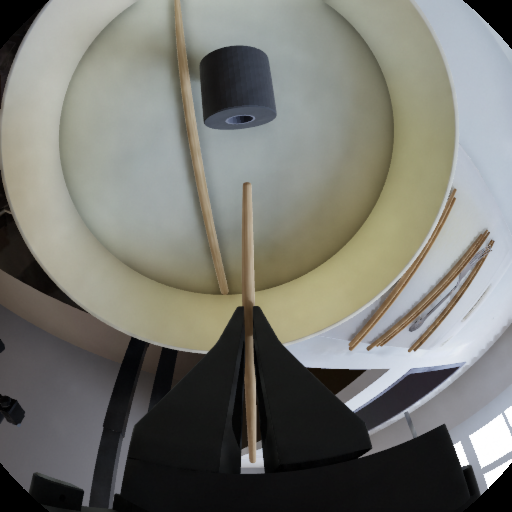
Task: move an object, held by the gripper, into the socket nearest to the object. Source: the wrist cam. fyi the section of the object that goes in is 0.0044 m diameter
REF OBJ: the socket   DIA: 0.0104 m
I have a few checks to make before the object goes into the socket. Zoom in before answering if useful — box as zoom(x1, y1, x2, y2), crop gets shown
zoom(150, 90, 340, 280)
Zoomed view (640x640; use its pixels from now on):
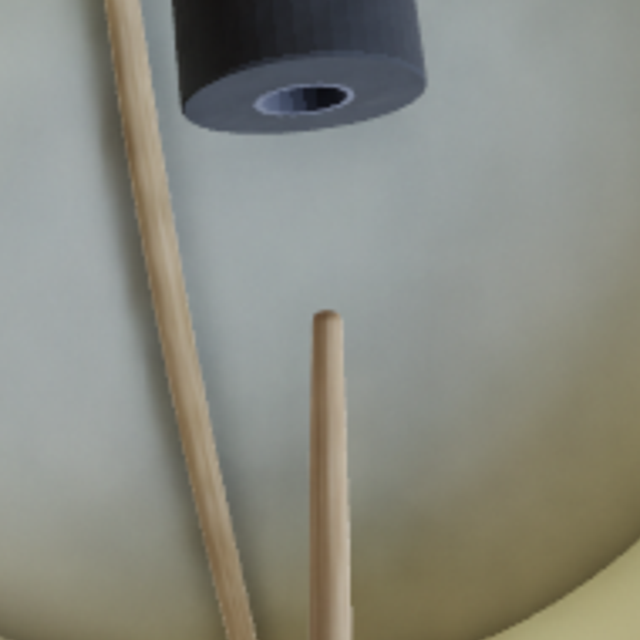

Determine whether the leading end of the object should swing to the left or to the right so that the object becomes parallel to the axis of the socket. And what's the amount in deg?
6.1° left

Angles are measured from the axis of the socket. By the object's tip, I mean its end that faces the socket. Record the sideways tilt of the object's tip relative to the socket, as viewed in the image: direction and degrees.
Right, 6.1°
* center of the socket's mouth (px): (304, 100)
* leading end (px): (326, 310)
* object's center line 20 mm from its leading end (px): (328, 470)
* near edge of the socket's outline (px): (303, 86)
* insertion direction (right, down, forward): [-0.11, -0.95, -0.28]
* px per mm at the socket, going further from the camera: 2.4
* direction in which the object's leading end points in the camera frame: [0.00, -0.96, -0.28]

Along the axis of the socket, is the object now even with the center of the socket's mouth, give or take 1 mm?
no
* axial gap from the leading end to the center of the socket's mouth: 27 mm
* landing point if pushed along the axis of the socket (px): (303, 105)
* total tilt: 6.1°
